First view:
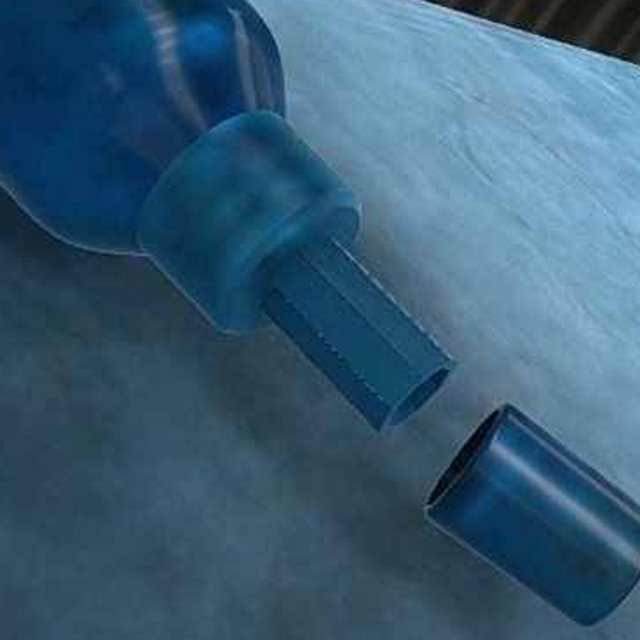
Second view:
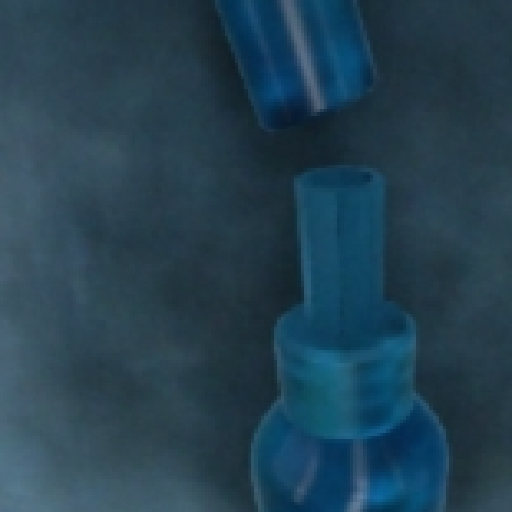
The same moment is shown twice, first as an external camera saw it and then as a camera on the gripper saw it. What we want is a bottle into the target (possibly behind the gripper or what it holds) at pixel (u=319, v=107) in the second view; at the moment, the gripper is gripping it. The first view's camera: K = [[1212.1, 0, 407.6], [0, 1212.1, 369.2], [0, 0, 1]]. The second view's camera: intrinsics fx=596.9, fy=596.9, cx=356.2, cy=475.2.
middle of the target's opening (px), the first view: (463, 457)
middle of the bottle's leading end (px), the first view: (418, 397)
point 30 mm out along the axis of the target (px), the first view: (272, 315)
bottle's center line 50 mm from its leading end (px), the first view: (165, 136)
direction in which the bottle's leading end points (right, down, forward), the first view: [0.68, 0.70, -0.23]
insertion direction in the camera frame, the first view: [0.80, 0.60, 0.03]
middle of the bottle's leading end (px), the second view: (339, 177)
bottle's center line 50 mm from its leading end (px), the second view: (349, 440)
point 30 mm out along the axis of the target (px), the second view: (380, 293)
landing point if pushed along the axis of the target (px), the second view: (317, 111)
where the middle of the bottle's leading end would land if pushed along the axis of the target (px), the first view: (477, 440)
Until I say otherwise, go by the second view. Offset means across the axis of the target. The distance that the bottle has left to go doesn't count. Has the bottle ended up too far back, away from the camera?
No
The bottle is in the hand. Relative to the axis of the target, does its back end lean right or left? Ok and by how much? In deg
left, 17.3°
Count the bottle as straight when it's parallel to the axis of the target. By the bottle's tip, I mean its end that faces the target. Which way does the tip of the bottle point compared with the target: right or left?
Right
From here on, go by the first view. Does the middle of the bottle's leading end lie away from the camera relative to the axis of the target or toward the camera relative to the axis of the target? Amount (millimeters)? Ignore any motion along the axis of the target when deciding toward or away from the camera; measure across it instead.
toward, 1.4 mm
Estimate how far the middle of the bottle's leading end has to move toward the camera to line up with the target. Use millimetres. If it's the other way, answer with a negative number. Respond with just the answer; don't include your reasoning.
-1.4
